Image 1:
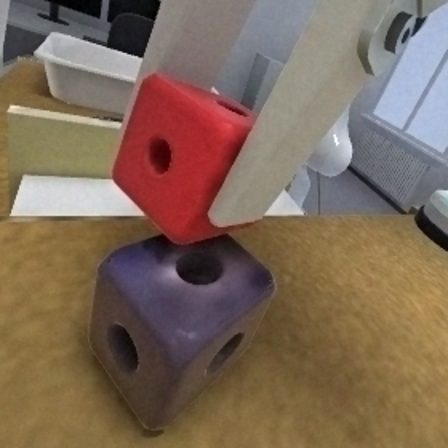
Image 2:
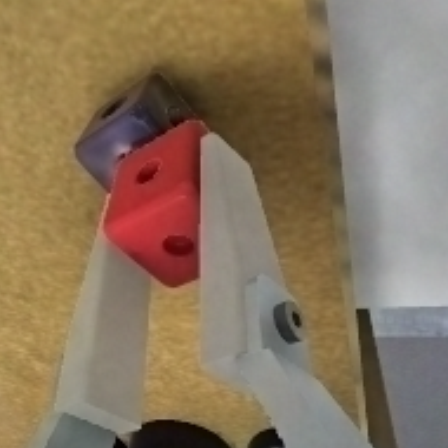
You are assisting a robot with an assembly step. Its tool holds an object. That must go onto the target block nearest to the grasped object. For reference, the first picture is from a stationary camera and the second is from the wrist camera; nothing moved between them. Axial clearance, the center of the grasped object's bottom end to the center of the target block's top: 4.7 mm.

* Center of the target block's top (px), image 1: (201, 266)
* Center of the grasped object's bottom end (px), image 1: (189, 206)
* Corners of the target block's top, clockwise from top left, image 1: (99, 251), (210, 215), (282, 277), (184, 353)
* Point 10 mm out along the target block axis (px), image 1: (210, 237)
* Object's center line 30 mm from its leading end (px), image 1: (227, 118)
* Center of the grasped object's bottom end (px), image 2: (186, 169)
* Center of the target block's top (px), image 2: (131, 167)
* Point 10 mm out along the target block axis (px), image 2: (124, 183)
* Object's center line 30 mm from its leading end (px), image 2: (179, 237)
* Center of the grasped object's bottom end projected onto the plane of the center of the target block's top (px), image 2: (188, 161)
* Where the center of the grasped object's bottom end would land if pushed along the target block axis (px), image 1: (186, 217)
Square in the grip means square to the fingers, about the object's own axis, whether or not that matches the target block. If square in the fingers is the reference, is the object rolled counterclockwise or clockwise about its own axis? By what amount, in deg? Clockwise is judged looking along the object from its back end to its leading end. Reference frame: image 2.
Clockwise, 2 degrees
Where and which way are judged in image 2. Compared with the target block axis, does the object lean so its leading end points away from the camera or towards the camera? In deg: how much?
Towards, 5 degrees
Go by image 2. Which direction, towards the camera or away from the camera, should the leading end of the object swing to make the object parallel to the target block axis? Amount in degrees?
Away, 5 degrees
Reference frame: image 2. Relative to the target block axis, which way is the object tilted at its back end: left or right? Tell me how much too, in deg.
Right, 7 degrees
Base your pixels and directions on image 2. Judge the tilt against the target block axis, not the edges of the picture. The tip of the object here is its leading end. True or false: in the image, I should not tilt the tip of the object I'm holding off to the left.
True
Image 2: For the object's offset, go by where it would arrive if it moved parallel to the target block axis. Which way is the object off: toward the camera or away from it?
Toward the camera, 10.4 mm.
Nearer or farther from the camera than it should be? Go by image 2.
nearer
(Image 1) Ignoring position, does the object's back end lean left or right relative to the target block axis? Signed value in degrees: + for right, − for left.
6
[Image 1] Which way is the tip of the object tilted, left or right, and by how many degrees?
Left, 6 degrees
